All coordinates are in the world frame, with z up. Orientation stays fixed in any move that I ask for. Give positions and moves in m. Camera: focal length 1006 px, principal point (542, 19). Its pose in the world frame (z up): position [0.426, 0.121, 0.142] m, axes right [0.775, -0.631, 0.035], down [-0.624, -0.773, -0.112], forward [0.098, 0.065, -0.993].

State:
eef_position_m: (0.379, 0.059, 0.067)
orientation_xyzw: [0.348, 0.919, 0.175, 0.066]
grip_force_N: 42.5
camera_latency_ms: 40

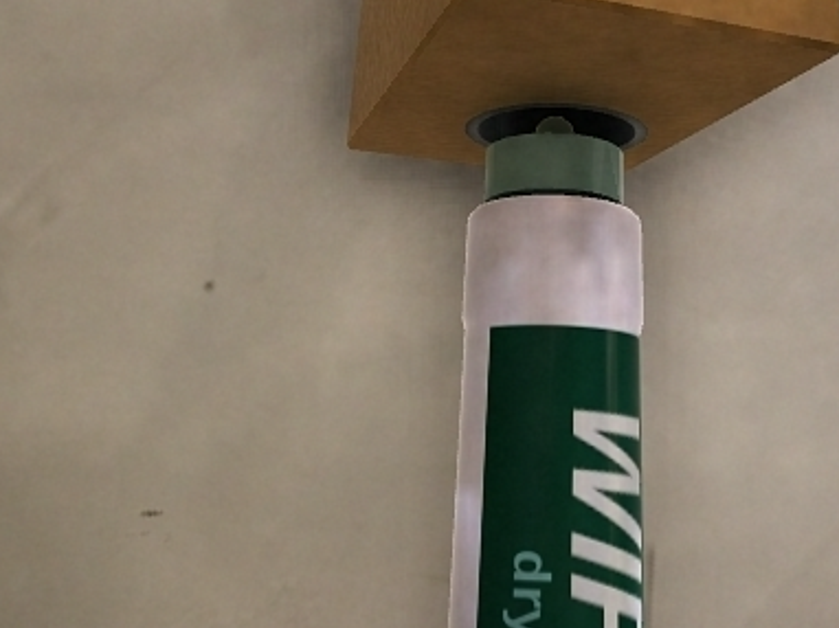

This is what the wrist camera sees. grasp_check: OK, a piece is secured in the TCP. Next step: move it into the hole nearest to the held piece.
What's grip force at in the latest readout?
42.5 N
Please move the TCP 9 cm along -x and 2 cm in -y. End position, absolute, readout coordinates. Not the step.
(0.289, 0.039, 0.067)
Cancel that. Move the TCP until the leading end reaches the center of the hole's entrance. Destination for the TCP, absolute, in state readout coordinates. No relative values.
(0.378, 0.057, 0.058)
